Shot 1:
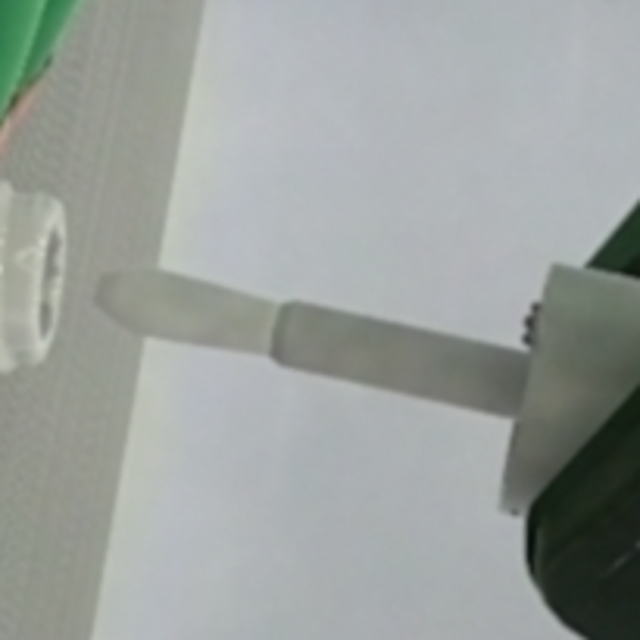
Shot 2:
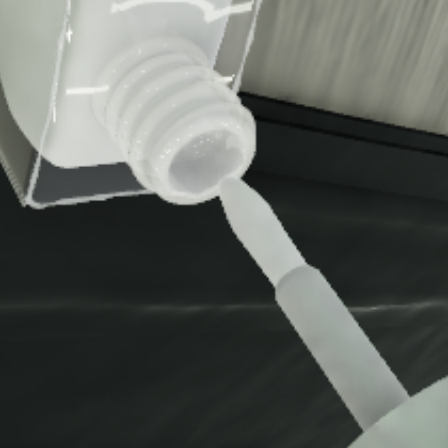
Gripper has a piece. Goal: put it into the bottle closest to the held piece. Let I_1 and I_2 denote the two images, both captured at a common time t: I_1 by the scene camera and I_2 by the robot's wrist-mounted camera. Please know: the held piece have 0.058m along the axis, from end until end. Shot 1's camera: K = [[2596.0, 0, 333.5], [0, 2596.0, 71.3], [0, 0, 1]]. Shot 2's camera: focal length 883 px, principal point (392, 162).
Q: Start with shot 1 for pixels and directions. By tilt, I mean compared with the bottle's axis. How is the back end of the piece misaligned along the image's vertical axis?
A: Tilted down
